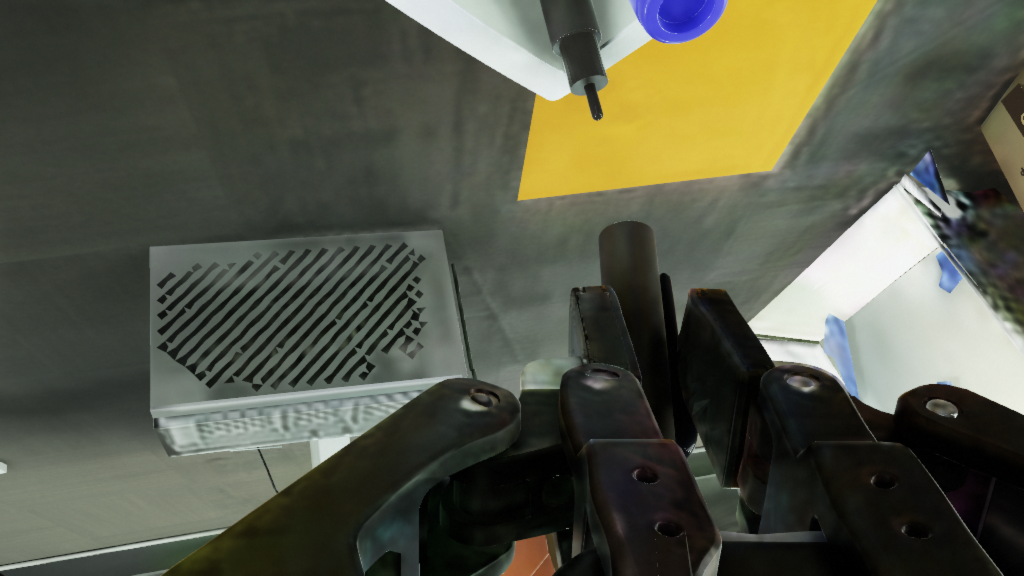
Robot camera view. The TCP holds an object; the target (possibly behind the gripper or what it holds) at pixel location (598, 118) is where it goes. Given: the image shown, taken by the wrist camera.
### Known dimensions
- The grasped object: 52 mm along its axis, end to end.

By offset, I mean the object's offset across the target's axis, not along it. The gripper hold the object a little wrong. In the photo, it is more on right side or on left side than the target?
Left side
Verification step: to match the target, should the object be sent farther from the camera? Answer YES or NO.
NO
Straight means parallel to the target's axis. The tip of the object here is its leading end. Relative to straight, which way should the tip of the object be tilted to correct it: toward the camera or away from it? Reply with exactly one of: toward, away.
toward
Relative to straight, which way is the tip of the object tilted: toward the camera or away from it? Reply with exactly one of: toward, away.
away
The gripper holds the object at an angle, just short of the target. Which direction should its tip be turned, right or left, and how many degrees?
Left, 8.3 degrees
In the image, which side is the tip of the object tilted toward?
Right
